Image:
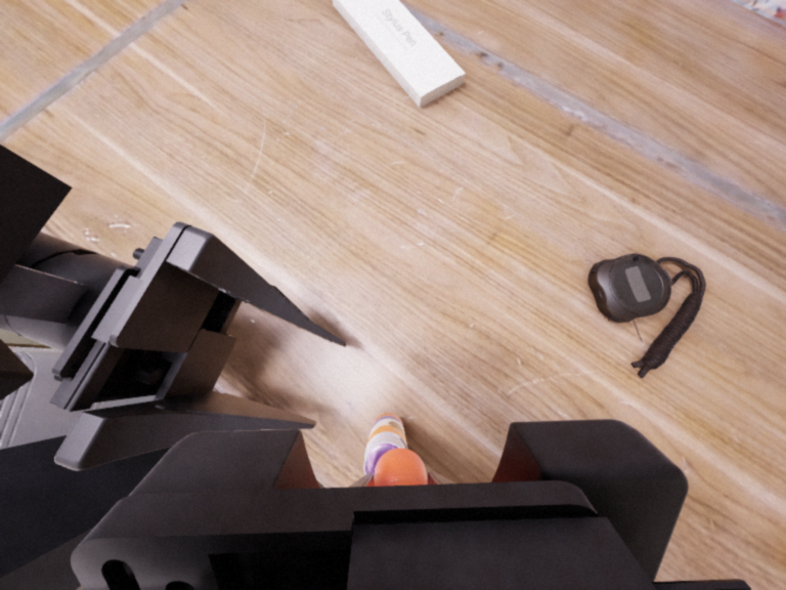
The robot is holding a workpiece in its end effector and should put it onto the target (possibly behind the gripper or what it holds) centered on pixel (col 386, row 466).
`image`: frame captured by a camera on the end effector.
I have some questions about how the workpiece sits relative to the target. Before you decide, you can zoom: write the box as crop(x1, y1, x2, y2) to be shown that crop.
crop(350, 420, 470, 540)
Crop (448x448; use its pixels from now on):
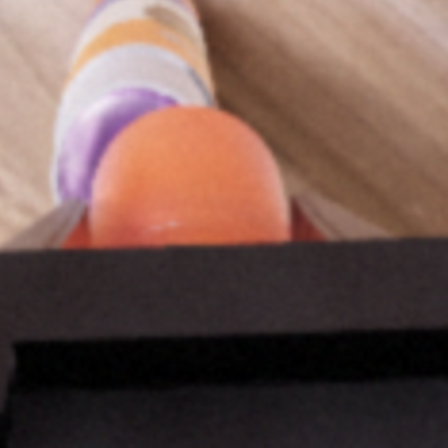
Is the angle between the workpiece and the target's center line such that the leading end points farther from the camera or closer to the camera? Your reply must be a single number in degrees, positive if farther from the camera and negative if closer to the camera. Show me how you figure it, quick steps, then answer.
If it were straight, the workpiece would be seen about 18° from end-on
It's seen about 31° from end-on
Its tail end leans 31 - 18 = 13° farther from the camera, so its leading end points closer to the camera
Final answer: -13
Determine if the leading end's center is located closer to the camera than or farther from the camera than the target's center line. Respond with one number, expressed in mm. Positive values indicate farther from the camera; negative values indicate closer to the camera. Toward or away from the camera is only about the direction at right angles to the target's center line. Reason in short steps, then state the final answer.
Leading end at (187, 200), target at (135, 173)
Gap along the axis ≈ 4.7 mm
Pushed straight on, it lands at (186, 189)
Its miss has a component of 16.6 px farther from the camera
Scale that way ≈ 7.63 px/mm
Offset = 16.6 / 7.63 = 2.2 mm
Final answer: +2.2
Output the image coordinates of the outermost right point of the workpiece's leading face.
(283, 199)
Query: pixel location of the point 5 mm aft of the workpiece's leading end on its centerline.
(188, 222)
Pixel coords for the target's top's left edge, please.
(50, 175)
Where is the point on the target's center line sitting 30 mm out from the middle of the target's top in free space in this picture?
(130, 258)
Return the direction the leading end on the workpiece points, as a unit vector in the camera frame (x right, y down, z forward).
[0.00, 0.01, 1.00]
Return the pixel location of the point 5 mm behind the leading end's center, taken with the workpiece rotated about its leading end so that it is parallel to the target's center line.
(188, 213)
